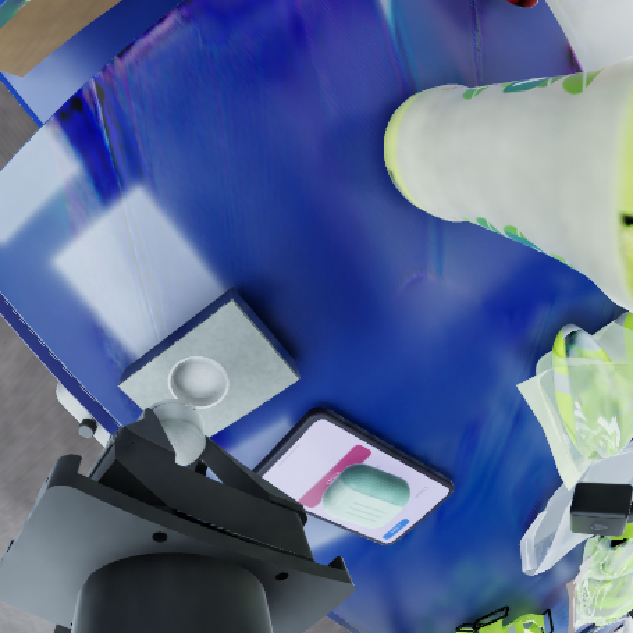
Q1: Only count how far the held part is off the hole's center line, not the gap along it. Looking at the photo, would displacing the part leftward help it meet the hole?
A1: No
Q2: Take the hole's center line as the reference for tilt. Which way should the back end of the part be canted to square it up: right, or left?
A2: It should be canted left.
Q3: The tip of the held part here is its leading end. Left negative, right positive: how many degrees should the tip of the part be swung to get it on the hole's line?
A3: 7°
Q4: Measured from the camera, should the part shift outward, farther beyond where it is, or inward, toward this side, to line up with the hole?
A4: Inward
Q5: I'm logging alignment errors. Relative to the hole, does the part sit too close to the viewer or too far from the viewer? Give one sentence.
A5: It sits too far from the viewer.
